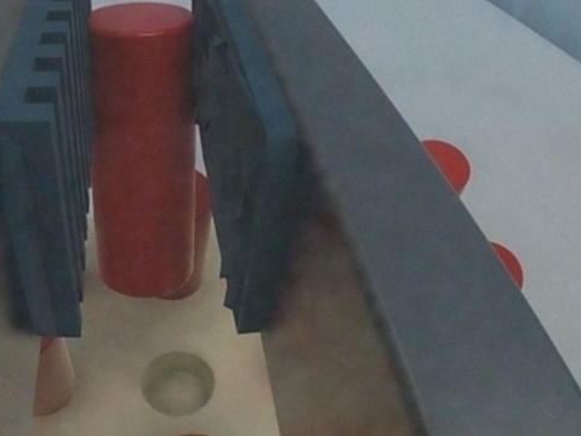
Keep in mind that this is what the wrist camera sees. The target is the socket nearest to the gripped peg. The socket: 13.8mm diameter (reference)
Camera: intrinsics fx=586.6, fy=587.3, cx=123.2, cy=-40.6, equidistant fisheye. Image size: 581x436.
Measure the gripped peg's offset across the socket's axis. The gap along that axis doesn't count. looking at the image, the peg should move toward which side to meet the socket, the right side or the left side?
the right side

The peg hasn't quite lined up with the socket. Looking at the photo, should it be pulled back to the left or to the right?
It should be pulled back to the right.

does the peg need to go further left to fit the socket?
no

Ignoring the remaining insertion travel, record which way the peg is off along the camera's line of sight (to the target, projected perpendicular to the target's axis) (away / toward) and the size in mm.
Away, 6 mm

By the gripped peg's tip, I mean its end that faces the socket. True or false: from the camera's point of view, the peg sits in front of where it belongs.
False

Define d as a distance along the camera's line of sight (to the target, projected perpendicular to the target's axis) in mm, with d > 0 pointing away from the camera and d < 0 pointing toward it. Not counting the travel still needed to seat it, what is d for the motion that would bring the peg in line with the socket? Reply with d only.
-6

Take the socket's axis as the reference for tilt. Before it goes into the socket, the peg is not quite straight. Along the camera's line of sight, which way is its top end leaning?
Away from the camera

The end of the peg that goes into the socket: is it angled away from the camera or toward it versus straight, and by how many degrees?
Toward the camera, 18°
